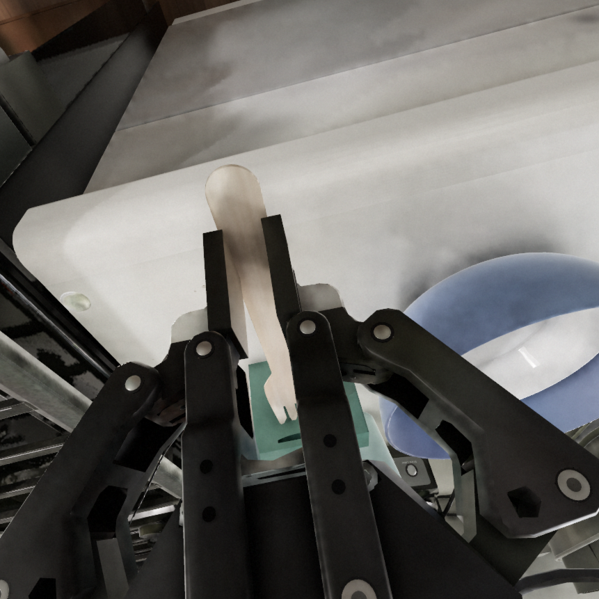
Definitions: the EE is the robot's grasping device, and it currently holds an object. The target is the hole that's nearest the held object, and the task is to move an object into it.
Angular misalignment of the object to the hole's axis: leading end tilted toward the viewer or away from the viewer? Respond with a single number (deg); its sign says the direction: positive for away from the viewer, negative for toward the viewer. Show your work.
If it were straight, the object would be seen about 27° from end-on
It's seen about 27° from end-on
Its rear end leans 27 - 27 = 0°
=> 0

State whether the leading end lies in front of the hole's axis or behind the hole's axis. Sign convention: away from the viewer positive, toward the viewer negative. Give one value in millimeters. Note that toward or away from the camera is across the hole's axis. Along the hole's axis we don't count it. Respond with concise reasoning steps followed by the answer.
Leading end at (299, 418), hole at (299, 435)
Gap along the axis ≈ 2.3 mm
Pushed straight in, it lands at (300, 420)
Its miss has a component of 14.7 px away from the viewer
Scale that way ≈ 1.49 px/mm
Offset = 14.7 / 1.49 = 9.9 mm
=> 9.9

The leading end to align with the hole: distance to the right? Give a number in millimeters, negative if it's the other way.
-3.2
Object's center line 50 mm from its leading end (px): (287, 375)
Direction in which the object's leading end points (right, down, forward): [0.15, 0.64, 0.75]
